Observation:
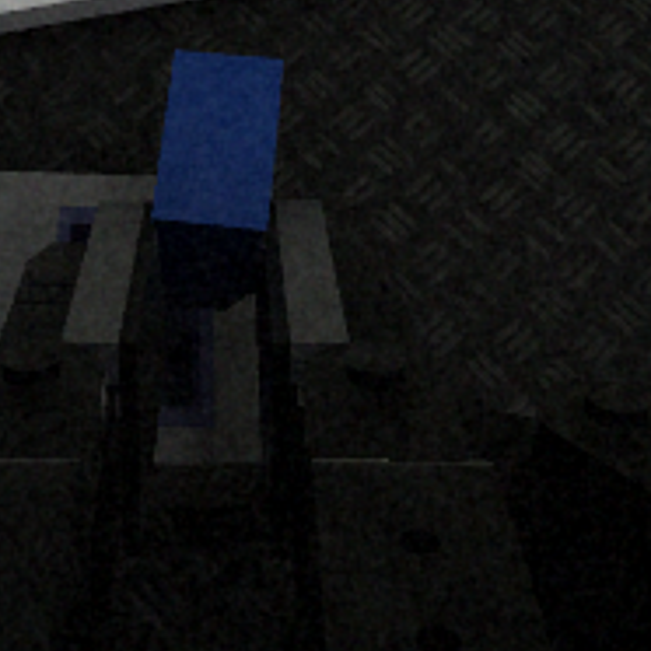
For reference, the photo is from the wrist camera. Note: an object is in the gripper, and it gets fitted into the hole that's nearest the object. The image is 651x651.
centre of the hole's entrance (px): (133, 312)
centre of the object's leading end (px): (217, 246)
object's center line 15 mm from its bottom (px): (218, 190)
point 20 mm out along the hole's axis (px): (141, 241)
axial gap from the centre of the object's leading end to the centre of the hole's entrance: 20.0 mm
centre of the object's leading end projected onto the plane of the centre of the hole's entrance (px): (203, 316)
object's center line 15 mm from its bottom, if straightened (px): (230, 184)

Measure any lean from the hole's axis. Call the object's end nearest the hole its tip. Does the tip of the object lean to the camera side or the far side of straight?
It leans to the far side, by 4°.

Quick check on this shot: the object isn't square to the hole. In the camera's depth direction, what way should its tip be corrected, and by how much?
Toward the camera, 4°

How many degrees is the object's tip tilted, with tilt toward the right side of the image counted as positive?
5°

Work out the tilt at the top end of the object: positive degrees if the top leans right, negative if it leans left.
-5°

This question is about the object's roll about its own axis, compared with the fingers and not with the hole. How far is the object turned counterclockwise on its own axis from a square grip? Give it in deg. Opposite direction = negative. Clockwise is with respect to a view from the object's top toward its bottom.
-6

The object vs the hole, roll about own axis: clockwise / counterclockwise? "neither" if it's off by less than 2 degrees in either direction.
clockwise
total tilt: 6 degrees
